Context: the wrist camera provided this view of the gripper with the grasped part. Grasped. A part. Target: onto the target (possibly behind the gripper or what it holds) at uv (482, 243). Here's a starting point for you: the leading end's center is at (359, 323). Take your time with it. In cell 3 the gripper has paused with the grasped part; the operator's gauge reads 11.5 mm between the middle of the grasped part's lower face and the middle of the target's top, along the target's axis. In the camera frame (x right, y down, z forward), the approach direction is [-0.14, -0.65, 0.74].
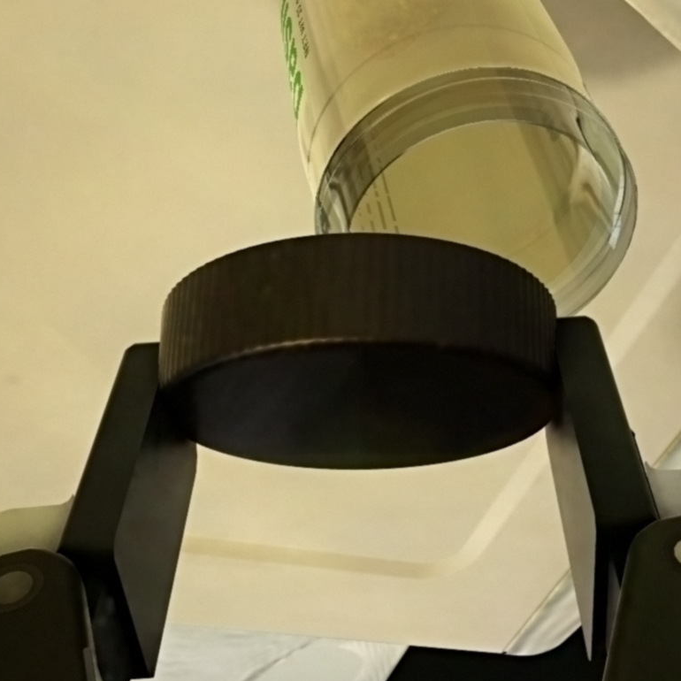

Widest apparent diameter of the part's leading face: 394 px
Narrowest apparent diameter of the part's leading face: 159 px
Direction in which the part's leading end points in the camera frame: [-0.02, -0.91, 0.42]
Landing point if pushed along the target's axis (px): (349, 269)
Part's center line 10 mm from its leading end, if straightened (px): (370, 377)
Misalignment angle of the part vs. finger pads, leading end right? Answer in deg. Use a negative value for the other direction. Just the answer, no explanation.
2
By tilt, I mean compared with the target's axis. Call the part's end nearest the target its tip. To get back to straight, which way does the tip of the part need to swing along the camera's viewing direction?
Away from the camera
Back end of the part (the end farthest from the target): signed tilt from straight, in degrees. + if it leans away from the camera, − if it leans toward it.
22°
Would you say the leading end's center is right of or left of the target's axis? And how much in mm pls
19 mm left
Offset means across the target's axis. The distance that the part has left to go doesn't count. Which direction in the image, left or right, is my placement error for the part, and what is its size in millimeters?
Left, 19 mm
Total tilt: 25°
